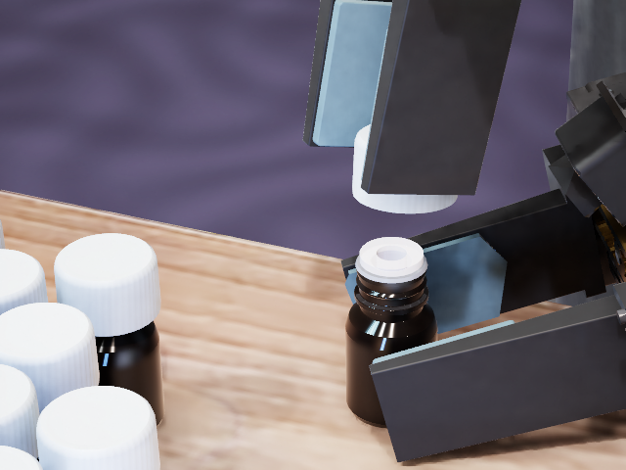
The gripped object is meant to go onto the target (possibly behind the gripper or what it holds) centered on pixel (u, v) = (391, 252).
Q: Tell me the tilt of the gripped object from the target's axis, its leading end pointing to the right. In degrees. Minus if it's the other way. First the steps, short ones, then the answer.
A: Leading end at [405, 193]
10 mm back along its center line: [406, 157]
If it were straight, that would be at [405, 159]
The difference has a component of 1.3 px to the right
At about 3.91 px/mm, that's 1.3 / 3.91 = 0.3 mm
Its top leans asin(0.3 / 10) = 2° that way, so its leading end points to the left
=> -2
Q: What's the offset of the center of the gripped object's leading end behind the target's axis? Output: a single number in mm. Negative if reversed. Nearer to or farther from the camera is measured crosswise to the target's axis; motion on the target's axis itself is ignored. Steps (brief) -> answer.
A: Leading end at [405, 193], target at [391, 252]
Gap along the axis ≈ 17.8 mm
Pushed straight on, it lands at [404, 253]
Its miss has a component of 0.3 px toward the viewer
Scale that way ≈ 1.93 px/mm
Offset = 0.3 / 1.93 = 0.2 mm
=> -0.2
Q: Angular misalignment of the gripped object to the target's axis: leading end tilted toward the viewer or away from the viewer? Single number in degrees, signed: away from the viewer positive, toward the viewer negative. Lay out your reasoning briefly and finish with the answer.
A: If it were straight, the gripped object would be seen about 61° from end-on
It's seen about 68° from end-on
Its top leans 68 - 61 = 7° away from the viewer, so its leading end points toward the viewer
=> -7
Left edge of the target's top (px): [359, 252]
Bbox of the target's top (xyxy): [359, 236, 424, 269]
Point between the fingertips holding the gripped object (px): [387, 163]
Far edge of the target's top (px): [391, 236]
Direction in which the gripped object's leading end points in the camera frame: [-0.02, 0.92, 0.39]
